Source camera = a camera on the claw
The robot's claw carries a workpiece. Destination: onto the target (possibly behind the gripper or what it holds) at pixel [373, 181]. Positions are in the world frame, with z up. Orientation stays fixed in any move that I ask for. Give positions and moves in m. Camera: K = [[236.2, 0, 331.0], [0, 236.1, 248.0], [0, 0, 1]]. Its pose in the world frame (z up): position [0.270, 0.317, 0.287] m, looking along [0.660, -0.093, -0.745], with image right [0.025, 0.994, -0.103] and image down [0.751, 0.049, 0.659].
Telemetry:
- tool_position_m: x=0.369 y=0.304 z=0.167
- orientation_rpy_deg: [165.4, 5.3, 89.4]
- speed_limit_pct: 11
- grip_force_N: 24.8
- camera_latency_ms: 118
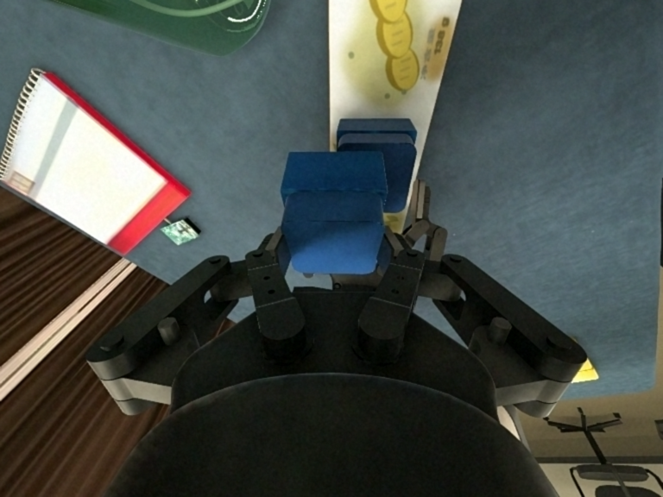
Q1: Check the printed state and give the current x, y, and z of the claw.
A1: x=0.369 y=0.304 z=0.167
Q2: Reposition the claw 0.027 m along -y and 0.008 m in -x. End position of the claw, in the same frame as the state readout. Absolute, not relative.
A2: x=0.361 y=0.277 z=0.167
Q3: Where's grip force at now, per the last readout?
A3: 24.8 N
